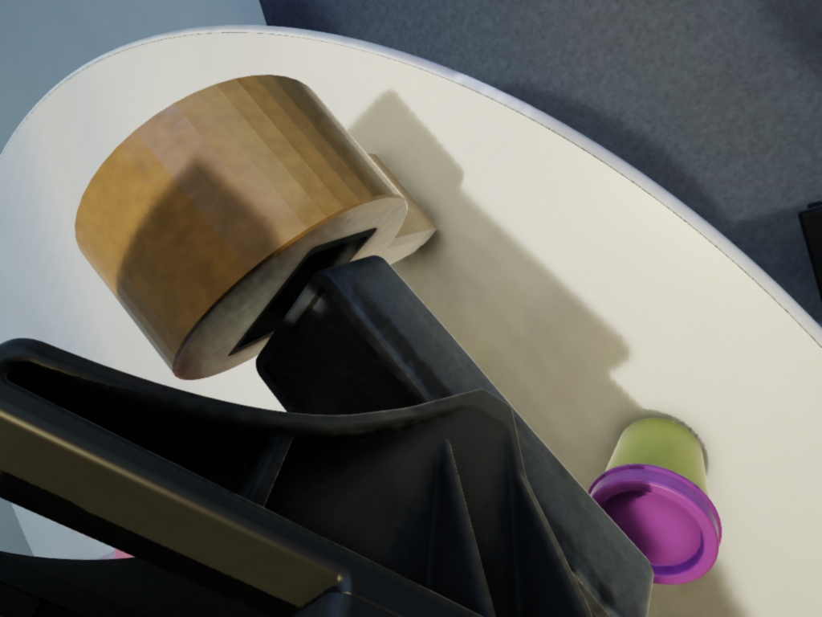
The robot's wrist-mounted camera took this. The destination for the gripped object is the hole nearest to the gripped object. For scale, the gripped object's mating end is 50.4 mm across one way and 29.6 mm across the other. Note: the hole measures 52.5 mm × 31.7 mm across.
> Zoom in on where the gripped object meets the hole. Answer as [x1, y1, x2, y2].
[160, 170, 440, 450]
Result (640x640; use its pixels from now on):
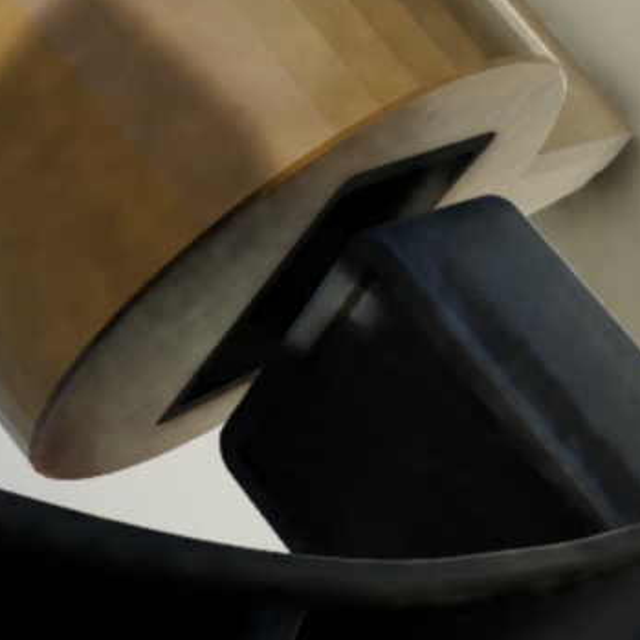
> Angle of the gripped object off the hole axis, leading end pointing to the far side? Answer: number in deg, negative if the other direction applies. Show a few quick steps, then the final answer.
If it were straight, the gripped object would be seen about 77° from end-on
It's seen about 72° from end-on
Its tail end leans 77 - 72 = 5° to the near side, so its leading end points to the far side
Final answer: 5
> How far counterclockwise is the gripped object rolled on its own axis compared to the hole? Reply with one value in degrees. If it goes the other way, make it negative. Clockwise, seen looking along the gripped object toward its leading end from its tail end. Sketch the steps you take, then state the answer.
Across its leading end, its midline runs from (282, 406) to (428, 200)
Matched to the hole, that would run from (282, 406) to (428, 200)
So it's rolled about 0°
Final answer: 0
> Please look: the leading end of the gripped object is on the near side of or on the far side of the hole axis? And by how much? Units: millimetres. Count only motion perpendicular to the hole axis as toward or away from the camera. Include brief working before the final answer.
Leading end at (349, 311), hole at (325, 280)
Gap along the axis ≈ 7.9 mm
Pushed straight in, it lands at (315, 269)
Its miss has a component of 14.5 px to the near side
Scale that way ≈ 1.75 px/mm
Offset = 14.5 / 1.75 = 8.3 mm
Final answer: Near side, 8.3 mm
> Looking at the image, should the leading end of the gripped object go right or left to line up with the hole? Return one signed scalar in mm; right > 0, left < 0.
0.1
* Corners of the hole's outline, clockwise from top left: (343, 192), (479, 148), (312, 343), (174, 409)
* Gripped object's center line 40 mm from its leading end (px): (527, 527)
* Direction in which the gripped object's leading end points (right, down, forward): [-0.65, -0.74, 0.19]
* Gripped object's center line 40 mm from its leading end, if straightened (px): (525, 530)
